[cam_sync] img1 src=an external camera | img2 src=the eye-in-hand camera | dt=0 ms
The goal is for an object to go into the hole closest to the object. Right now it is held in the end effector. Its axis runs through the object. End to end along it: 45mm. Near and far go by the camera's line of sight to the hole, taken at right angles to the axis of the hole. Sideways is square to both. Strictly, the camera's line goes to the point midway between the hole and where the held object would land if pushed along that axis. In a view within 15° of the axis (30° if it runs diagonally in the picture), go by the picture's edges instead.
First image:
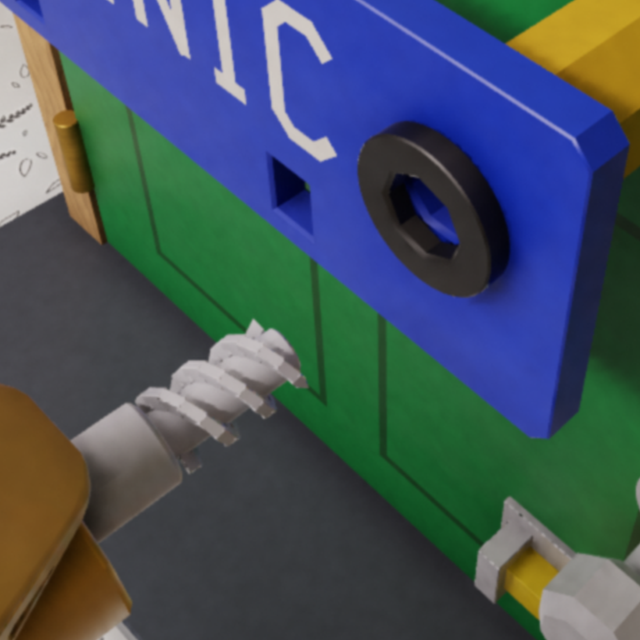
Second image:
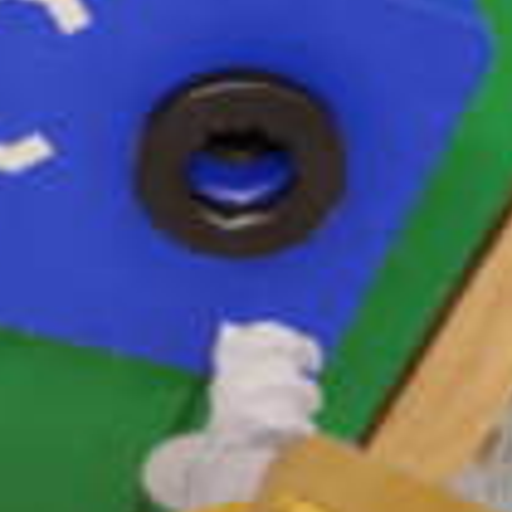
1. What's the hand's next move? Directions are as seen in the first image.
Swing the object's back end 5° toward the camera, pivoting on its leading end. Move the object 3.3 mm up in the image. Then push it straight in.
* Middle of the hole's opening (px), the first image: (420, 218)
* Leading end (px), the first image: (286, 349)
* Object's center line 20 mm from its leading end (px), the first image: (132, 457)
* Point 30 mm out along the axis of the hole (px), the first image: (227, 355)
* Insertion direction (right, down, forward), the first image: [0.68, -0.48, 0.56]
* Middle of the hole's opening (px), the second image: (240, 177)
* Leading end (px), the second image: (268, 342)
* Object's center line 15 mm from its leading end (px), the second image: (261, 464)
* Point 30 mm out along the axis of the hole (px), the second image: (247, 366)
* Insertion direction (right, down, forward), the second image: [0.04, -0.64, 0.77]
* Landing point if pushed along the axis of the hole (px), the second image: (259, 195)
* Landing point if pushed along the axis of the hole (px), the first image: (436, 239)

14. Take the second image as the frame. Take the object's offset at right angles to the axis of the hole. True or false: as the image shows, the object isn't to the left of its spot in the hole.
True

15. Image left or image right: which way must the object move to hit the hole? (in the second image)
Image left
